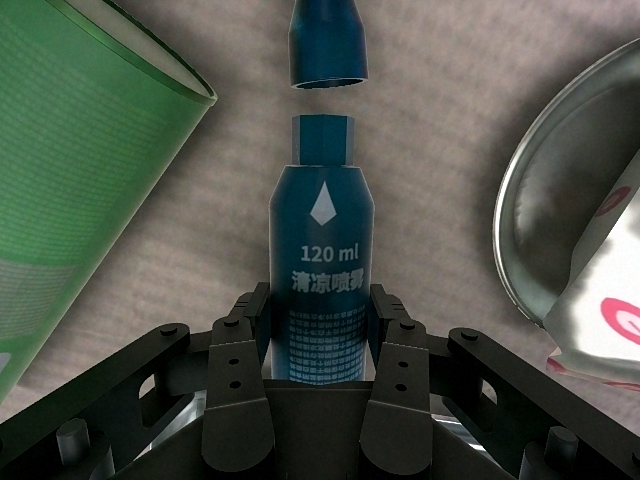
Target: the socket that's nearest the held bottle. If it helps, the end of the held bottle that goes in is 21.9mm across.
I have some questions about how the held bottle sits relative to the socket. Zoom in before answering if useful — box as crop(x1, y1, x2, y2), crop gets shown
crop(140, 70, 420, 350)
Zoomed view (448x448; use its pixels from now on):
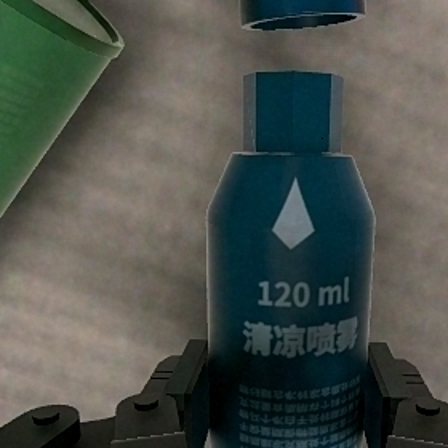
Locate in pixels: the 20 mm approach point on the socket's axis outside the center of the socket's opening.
(308, 111)
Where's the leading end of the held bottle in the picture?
(293, 76)
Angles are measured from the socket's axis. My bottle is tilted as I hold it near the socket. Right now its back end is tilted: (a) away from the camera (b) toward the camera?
b
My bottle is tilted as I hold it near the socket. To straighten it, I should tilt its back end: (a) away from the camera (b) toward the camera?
a
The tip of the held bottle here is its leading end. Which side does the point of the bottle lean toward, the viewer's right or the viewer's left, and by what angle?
The viewer's right, 6°
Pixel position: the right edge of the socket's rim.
(356, 17)
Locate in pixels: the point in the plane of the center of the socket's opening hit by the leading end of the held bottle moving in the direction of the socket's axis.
(289, 22)
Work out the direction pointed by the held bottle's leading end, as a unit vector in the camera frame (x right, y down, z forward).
[0.02, -0.97, -0.24]
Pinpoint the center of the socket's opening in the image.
(303, 22)
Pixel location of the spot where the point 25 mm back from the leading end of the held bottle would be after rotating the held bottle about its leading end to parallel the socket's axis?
(301, 182)
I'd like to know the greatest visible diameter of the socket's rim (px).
107 px
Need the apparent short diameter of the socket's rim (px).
12 px
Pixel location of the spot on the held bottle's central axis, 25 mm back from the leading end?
(291, 183)
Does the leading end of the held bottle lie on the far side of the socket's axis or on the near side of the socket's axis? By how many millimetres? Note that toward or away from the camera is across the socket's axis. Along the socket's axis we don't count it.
Hard to tell from this view: somewhere between 8.0 mm to the near side and 7.0 mm to the far side. I'd look again from closer, or from another side.
